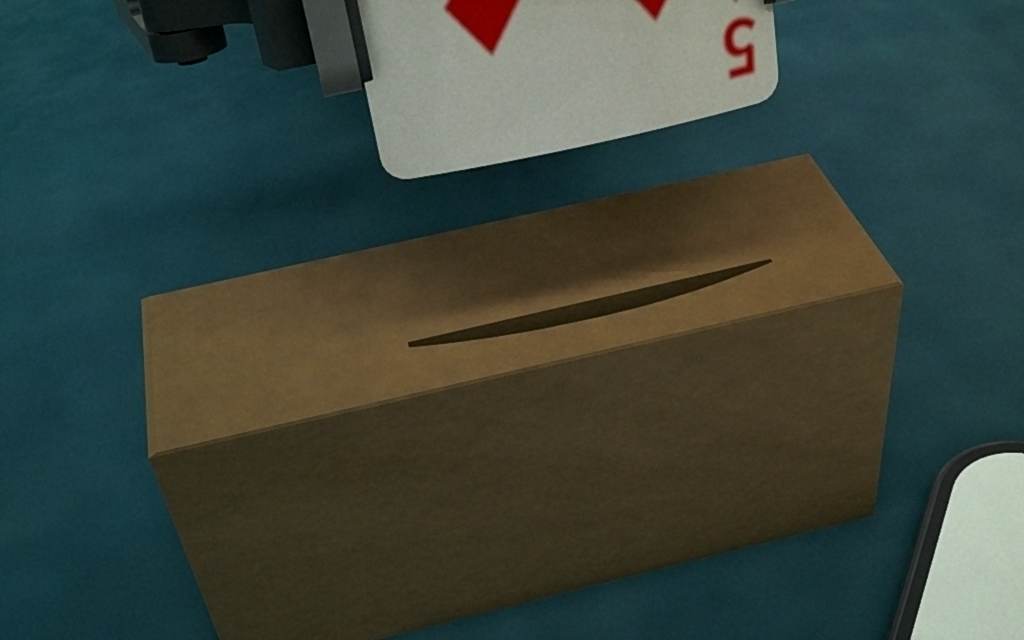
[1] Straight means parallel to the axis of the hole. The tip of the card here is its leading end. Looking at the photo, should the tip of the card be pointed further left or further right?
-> It should be pointed further left.
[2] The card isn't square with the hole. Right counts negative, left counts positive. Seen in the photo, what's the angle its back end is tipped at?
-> 4.1°
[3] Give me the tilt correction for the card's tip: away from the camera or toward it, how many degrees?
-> Away from the camera, 15.9°
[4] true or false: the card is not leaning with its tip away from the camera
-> true
